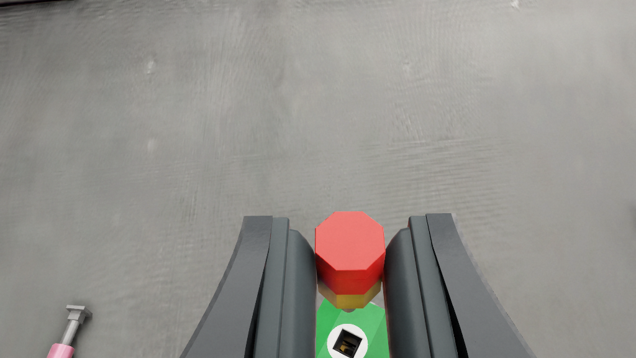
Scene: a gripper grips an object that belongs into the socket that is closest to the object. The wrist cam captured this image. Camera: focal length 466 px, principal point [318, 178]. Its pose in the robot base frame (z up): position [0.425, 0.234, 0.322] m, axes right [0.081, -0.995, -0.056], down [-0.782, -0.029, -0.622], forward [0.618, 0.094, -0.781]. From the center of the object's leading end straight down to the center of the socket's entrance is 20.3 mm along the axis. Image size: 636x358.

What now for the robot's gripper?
Shift the object 3.5 mm nearer to the camera. Then slide it straight in.
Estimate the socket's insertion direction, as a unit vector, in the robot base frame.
[0.00, 0.00, -1.00]
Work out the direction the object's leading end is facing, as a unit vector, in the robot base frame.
[-0.02, 0.01, -1.00]
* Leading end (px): [348, 307]
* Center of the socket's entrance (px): [347, 343]
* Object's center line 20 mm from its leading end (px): [349, 274]
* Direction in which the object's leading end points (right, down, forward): [0.04, 0.63, 0.77]
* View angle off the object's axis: 24°
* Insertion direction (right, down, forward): [0.06, 0.62, 0.78]
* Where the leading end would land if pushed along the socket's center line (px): [348, 332]
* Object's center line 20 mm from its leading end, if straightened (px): [348, 275]
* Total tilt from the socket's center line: 1°
